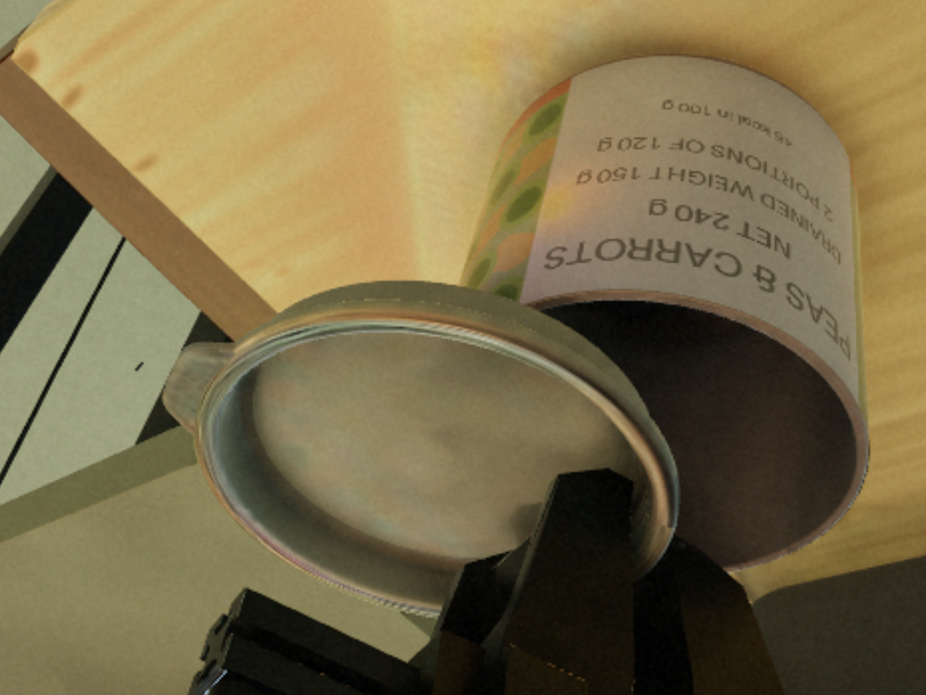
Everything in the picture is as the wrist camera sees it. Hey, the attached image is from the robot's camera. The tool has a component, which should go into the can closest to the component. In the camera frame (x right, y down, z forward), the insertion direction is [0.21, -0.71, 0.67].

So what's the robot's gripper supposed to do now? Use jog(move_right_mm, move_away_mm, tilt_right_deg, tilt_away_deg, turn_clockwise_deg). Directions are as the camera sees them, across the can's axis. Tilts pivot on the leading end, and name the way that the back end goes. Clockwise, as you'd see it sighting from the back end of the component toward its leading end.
jog(27.4, 6.5, -1, 0, 0)
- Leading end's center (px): (441, 436)
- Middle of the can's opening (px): (637, 452)
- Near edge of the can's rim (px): (680, 305)
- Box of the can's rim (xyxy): [435, 301, 856, 572]
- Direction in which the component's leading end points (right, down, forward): [0.19, -0.71, 0.67]
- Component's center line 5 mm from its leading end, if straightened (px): (433, 464)
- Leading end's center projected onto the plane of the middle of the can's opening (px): (454, 386)
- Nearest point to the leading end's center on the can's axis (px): (631, 504)
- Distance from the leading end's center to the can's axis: 28.2 mm
